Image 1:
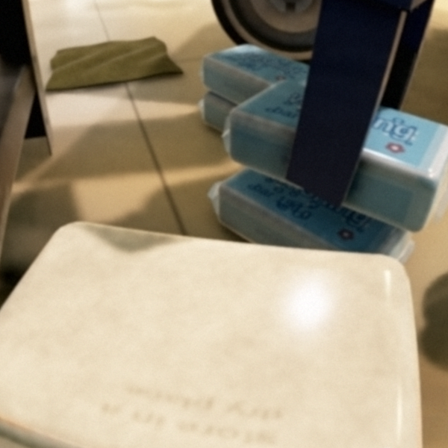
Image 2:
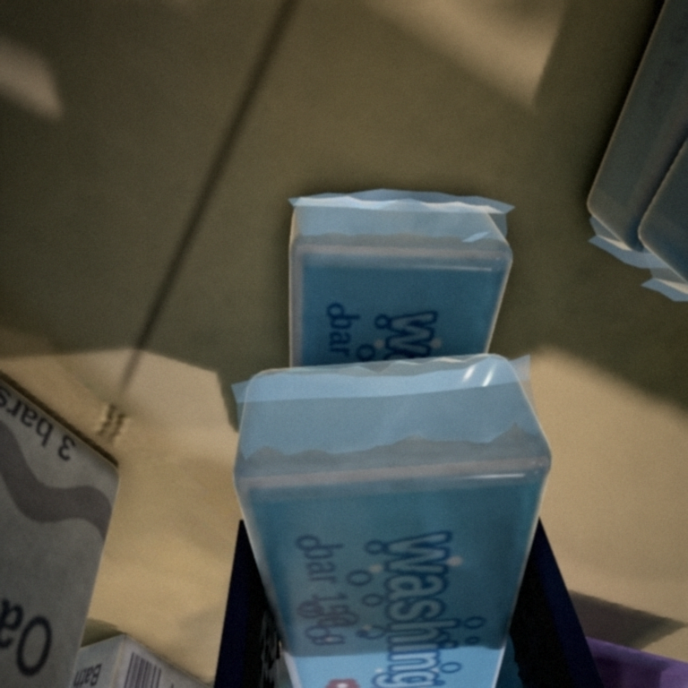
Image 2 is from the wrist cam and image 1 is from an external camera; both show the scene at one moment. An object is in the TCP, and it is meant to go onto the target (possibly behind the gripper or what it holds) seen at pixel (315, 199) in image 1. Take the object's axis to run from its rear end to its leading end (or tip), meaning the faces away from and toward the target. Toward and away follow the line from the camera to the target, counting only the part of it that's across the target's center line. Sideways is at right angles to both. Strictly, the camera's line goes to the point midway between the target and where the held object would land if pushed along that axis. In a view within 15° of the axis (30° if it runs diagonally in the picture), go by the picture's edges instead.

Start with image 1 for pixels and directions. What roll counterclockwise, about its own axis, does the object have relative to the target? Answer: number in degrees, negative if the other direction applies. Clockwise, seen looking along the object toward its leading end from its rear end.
7
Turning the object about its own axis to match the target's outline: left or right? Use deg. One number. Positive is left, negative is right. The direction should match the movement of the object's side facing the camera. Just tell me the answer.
7
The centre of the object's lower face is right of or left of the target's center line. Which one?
Right
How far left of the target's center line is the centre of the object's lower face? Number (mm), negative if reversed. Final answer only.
-9
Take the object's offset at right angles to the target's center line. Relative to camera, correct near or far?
Far
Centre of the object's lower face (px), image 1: x=338, y=171
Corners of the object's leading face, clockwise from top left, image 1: x=228, y=162, x=279, y=124, x=442, y=180, x=417, y=237
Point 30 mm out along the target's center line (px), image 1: x=322, y=149
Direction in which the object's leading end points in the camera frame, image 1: [0.06, 0.87, 0.50]
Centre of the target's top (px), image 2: x=384, y=409
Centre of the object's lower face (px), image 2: x=382, y=507
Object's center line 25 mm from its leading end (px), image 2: x=394, y=609
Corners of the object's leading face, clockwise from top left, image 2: x=252, y=366, x=502, y=347, x=466, y=599, x=305, y=610
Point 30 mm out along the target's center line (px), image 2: x=398, y=502
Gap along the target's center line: 23 mm
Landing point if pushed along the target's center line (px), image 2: x=374, y=439
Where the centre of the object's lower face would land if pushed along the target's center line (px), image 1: x=331, y=210
